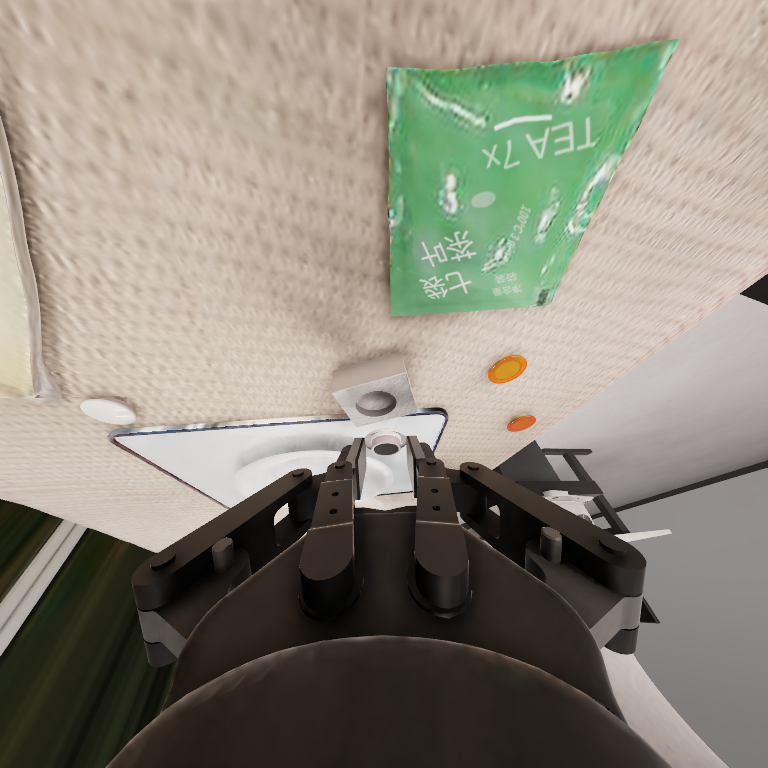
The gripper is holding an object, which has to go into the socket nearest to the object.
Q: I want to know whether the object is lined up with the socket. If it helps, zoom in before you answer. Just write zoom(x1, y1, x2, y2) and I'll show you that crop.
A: zoom(320, 370, 420, 470)
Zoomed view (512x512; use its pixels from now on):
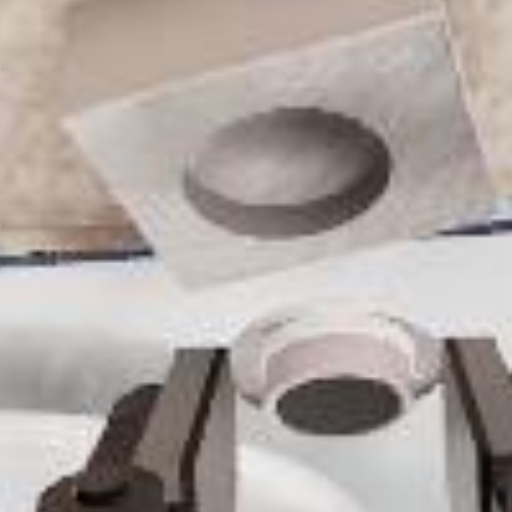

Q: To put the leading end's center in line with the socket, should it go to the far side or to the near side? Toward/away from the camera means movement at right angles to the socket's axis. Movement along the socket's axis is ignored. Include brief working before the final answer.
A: Leading end at (335,333), socket at (287,178)
Gap along the axis ≈ 22.6 mm
Pushed straight in, it lands at (318,198)
Its miss has a component of 23.5 px to the far side
Scale that way ≈ 4.15 px/mm
Offset = 23.5 / 4.15 = 5.7 mm
Answer: Near side

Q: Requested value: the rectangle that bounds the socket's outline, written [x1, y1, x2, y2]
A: [182, 108, 392, 239]

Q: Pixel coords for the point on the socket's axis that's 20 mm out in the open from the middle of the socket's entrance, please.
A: (299,297)

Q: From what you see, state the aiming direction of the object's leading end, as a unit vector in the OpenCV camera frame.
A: [-0.04, -0.73, 0.68]

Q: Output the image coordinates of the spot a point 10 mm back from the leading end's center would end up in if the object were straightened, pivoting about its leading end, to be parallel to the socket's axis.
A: (343,401)

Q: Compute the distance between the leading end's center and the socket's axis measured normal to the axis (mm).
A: 7.0 mm
